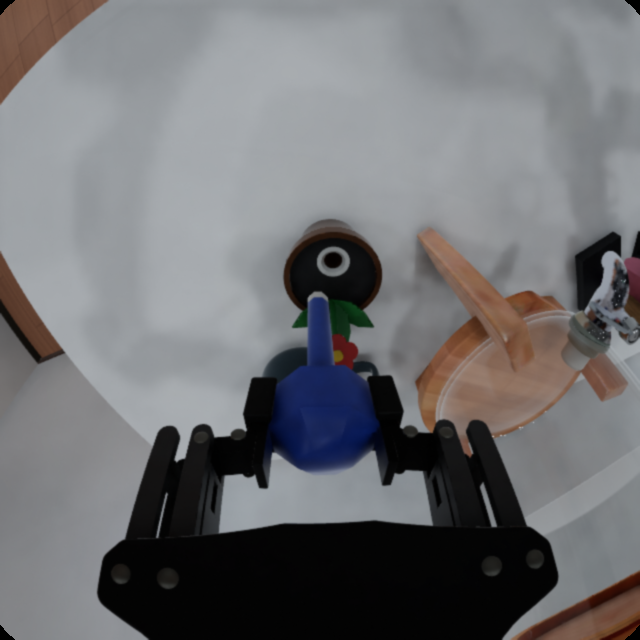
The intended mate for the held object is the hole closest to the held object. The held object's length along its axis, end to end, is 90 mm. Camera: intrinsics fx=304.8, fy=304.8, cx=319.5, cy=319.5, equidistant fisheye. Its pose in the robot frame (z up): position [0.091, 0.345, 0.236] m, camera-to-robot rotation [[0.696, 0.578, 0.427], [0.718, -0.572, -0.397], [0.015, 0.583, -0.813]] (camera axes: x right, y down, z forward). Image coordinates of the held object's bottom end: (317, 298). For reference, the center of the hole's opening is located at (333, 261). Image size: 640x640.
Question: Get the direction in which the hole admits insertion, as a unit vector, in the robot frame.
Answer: [0.00, 0.00, -1.00]
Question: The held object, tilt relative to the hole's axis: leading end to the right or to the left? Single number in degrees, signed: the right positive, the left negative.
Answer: -1
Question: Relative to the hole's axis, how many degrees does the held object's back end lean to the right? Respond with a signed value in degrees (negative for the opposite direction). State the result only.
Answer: 1
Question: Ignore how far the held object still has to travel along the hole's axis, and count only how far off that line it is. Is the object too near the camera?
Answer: Yes
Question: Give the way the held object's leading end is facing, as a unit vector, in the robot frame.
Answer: [0.00, -0.02, -1.00]
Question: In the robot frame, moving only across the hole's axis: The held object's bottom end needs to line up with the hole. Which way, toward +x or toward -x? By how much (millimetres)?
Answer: +x, 10.7 mm
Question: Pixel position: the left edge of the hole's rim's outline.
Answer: (322, 262)
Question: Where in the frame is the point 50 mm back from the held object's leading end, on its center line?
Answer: (321, 367)
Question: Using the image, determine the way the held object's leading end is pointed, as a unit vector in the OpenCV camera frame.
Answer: [-0.03, -0.57, 0.82]
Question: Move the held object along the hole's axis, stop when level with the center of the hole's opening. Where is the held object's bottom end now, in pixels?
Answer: (317, 256)
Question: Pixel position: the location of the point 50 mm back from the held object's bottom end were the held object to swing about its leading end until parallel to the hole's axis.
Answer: (318, 369)
